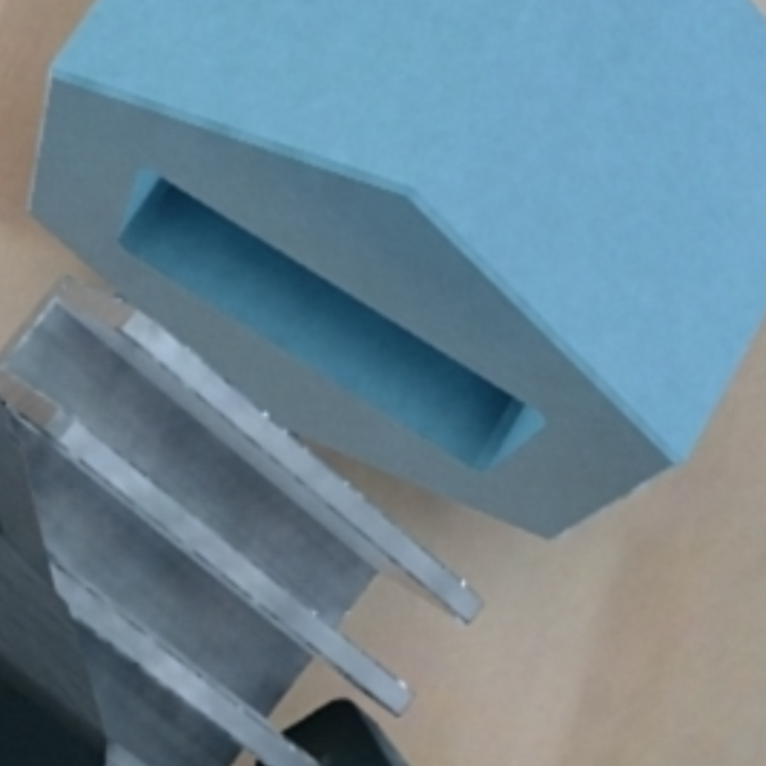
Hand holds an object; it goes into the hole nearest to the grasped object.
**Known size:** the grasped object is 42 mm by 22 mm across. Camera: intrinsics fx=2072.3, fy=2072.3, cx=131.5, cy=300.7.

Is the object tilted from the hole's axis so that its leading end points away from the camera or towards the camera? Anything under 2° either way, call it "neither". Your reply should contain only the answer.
Towards
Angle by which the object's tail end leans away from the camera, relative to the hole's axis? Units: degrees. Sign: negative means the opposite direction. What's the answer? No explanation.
11
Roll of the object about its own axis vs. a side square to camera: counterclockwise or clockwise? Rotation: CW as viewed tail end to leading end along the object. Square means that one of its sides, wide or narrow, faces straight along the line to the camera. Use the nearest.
Clockwise
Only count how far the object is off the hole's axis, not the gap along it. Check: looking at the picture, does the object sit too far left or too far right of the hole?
Too far right
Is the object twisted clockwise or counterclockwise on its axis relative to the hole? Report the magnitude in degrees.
26° clockwise
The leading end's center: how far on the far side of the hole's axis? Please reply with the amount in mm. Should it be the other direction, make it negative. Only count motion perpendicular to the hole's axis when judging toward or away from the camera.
-12.5
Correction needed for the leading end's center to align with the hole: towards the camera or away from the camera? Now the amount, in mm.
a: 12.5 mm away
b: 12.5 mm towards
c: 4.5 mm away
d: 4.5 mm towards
a
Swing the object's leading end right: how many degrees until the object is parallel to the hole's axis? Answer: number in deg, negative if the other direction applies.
-6
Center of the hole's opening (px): [319, 326]
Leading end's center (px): [272, 436]
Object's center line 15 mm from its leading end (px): [166, 573]
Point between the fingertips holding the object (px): [149, 561]
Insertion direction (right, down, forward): [0.53, -0.80, 0.30]
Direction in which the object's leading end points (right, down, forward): [0.62, -0.78, 0.10]
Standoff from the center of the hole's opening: 15.2 mm
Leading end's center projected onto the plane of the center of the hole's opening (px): [359, 295]
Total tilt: 13°
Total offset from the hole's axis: 12.6 mm
